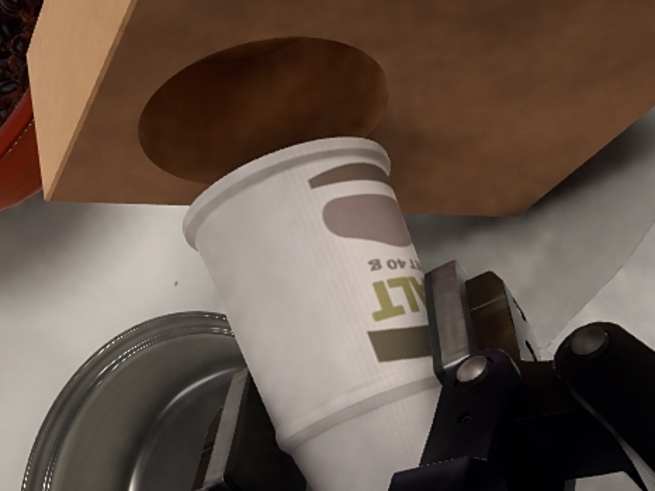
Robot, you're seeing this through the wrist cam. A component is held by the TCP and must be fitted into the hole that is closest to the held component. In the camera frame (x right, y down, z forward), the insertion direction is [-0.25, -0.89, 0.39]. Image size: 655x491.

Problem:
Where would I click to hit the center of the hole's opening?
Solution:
(267, 119)

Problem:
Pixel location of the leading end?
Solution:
(286, 194)

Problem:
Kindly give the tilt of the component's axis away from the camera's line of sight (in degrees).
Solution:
68

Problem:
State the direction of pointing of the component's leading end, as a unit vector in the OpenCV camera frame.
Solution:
[-0.37, -0.88, 0.29]

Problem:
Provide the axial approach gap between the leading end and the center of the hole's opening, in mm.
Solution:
7

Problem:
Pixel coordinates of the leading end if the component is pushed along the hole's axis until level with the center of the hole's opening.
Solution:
(279, 166)

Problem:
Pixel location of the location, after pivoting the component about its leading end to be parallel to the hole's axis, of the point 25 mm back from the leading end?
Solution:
(312, 301)

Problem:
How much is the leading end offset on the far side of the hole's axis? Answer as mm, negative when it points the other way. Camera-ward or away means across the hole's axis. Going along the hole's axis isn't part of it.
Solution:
19

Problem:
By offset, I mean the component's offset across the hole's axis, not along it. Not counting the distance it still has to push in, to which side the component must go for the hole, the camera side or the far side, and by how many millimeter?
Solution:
To the camera side, 19 mm.

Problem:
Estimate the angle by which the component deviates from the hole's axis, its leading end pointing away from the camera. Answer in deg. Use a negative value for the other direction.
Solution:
-6

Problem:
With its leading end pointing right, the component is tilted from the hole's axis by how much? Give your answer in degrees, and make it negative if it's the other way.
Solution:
-7

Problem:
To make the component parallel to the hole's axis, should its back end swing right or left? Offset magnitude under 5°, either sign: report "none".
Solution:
left
